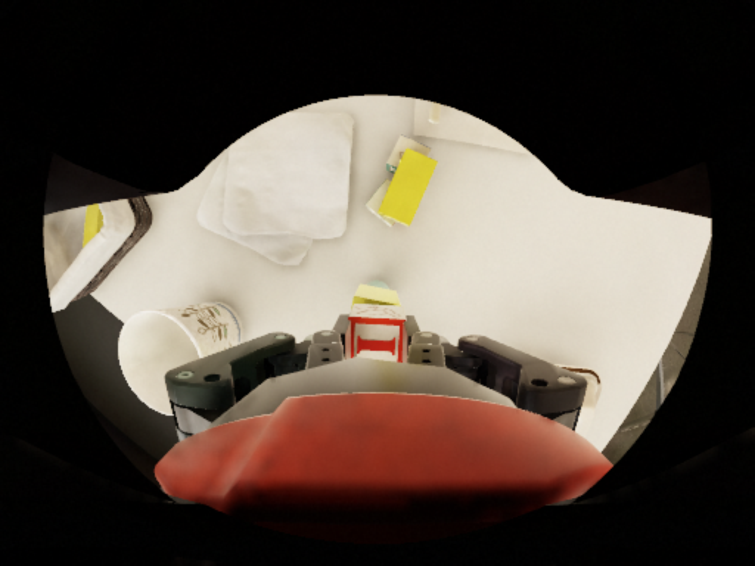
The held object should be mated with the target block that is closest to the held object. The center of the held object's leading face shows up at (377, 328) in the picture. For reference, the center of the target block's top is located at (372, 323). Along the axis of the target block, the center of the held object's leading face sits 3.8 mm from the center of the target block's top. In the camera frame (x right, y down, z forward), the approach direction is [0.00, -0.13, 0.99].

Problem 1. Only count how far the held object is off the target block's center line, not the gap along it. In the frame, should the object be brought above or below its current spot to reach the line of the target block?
Above
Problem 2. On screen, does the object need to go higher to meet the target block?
Yes
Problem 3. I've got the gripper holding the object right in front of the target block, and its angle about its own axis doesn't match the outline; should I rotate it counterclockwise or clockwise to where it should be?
Rotate it 9° clockwise.
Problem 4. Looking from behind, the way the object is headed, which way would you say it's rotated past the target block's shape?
Counterclockwise.
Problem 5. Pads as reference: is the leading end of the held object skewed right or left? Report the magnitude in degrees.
1° right
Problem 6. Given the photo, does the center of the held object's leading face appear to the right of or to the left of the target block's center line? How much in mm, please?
3.0 mm right
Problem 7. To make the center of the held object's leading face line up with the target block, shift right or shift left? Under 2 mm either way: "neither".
Left
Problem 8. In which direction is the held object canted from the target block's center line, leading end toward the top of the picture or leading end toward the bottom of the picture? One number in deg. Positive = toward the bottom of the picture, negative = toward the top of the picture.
-2
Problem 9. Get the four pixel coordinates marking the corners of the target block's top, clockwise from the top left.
(353, 295), (401, 305), (391, 350), (344, 341)
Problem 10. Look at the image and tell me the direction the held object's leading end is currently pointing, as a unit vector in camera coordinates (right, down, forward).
[0.03, -0.16, 0.99]
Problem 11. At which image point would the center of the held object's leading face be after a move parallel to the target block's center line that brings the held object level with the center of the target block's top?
(377, 327)
